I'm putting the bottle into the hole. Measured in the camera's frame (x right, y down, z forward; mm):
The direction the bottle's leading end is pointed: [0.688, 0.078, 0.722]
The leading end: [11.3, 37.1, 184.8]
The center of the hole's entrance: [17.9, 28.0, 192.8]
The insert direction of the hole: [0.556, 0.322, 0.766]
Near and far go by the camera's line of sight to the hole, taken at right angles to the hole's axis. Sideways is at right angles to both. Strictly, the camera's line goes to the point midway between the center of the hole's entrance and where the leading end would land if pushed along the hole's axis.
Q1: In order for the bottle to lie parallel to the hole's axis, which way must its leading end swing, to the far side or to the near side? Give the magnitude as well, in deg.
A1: 5° to the far side

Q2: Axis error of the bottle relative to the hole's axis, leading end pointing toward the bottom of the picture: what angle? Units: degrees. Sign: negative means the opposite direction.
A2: -15

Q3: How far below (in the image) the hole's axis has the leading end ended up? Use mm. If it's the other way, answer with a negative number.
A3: 12
